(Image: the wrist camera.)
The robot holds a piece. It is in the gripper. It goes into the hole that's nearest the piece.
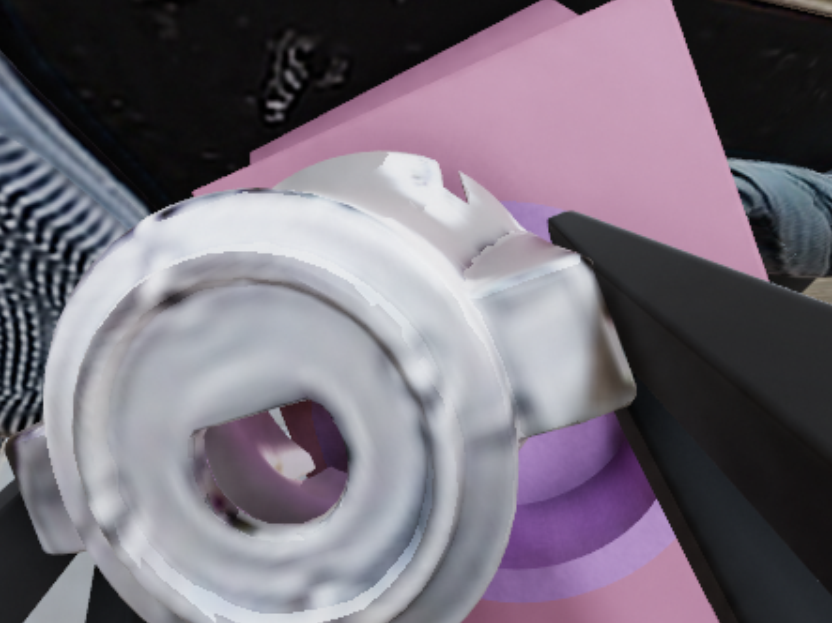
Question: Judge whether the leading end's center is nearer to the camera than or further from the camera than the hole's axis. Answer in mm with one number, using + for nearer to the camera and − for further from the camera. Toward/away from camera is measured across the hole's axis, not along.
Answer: 12
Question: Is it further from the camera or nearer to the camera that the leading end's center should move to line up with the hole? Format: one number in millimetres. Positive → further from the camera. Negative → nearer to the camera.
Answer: 12
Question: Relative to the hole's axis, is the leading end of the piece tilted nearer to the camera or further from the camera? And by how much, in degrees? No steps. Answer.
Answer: 1° nearer
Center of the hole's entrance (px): (501, 410)
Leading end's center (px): (383, 326)
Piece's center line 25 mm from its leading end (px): (348, 359)
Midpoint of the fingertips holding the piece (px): (337, 344)
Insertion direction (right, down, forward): [0.16, -0.11, 0.98]
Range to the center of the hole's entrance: 10.6 cm
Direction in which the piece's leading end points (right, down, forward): [0.16, -0.12, 0.98]
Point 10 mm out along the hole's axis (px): (503, 429)
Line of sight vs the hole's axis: 20°
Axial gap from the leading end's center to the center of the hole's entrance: 8 mm
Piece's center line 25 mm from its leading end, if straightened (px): (348, 358)
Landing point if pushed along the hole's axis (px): (391, 319)
